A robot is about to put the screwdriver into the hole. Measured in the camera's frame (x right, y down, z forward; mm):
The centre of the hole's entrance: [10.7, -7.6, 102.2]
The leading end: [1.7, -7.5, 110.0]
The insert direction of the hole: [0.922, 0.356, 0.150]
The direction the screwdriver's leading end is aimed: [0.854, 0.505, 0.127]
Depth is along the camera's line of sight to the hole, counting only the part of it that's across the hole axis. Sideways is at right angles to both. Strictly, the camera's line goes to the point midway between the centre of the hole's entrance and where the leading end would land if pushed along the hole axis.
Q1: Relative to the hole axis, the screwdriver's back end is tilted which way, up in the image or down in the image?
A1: Up

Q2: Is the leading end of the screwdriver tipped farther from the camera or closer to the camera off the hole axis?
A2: Closer

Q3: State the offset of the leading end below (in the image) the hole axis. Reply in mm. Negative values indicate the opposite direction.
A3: 4

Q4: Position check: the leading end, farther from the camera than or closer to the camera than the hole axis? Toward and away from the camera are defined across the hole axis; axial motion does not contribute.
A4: Farther
